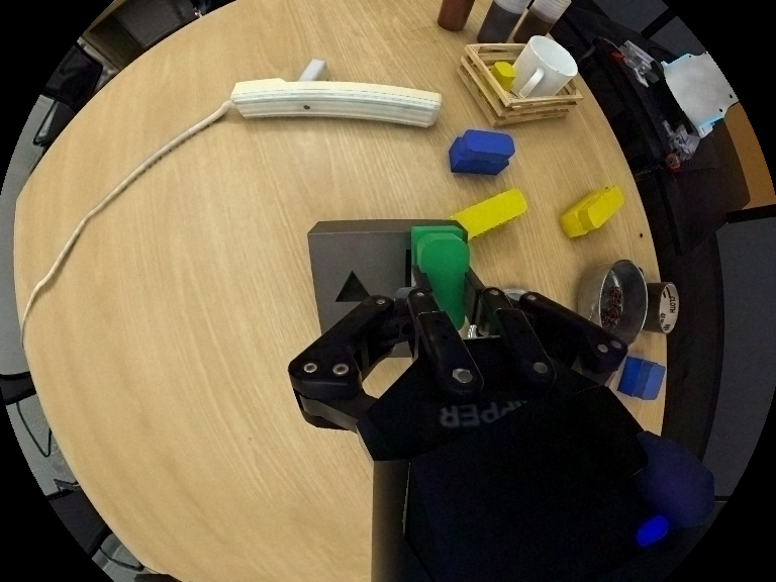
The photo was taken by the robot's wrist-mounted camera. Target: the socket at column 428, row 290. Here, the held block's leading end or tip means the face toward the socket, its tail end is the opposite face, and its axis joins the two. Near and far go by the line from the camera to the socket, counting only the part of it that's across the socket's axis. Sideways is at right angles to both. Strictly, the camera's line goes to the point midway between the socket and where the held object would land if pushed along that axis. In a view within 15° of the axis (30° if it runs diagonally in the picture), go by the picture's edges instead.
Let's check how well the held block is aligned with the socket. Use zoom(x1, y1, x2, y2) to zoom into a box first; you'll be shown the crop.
zoom(350, 190, 590, 430)
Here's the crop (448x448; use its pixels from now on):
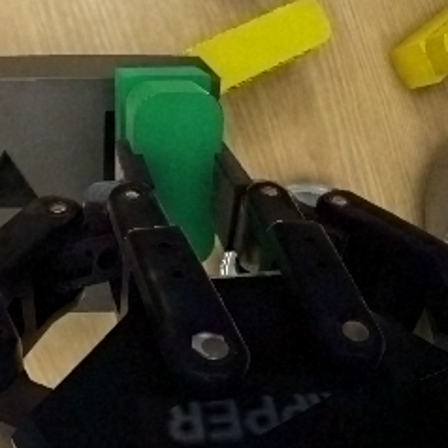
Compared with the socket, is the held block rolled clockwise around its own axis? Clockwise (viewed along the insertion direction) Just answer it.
no
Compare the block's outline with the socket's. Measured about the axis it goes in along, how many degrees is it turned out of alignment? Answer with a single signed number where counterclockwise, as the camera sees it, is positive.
+2 degrees
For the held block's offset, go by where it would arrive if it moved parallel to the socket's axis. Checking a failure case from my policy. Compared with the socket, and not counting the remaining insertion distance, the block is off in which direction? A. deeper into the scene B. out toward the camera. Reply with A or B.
B
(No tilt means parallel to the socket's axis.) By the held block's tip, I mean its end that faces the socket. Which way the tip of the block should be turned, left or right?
It should be turned to the right.
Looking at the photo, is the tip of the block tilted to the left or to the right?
To the left.
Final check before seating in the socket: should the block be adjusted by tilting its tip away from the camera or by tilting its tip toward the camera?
It should be adjusted by tilting its tip 5° toward the camera.
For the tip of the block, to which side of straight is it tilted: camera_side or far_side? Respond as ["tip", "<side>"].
["tip", "far_side"]
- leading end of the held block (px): [156, 148]
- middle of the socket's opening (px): [146, 187]
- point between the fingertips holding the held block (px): [167, 164]
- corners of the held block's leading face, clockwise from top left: [114, 67], [198, 66], [191, 221], [116, 224]
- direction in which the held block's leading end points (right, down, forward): [-0.01, -0.38, 0.93]
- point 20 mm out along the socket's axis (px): [153, 213]
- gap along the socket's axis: 6 mm
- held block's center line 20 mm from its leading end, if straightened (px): [165, 171]
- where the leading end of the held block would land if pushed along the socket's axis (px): [154, 143]
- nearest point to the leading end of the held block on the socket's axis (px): [148, 194]
